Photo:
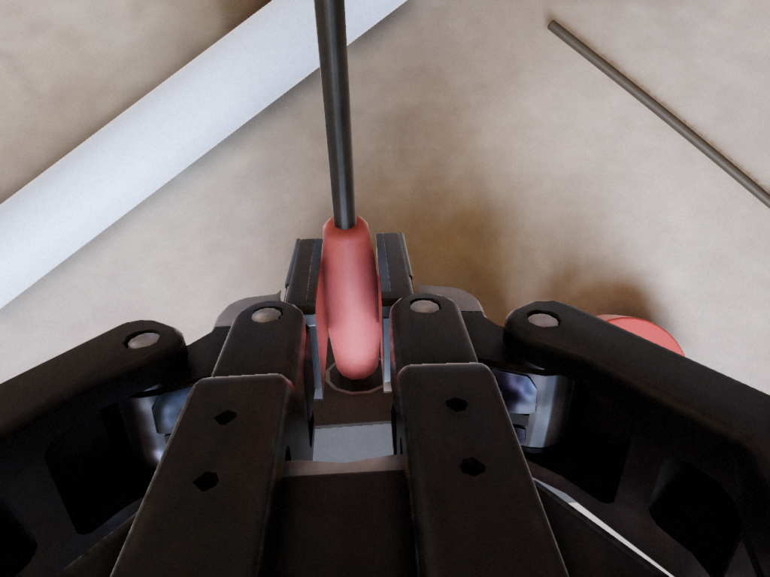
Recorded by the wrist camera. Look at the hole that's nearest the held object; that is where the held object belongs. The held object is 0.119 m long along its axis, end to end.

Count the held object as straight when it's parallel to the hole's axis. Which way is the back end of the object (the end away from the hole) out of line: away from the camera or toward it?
Toward it
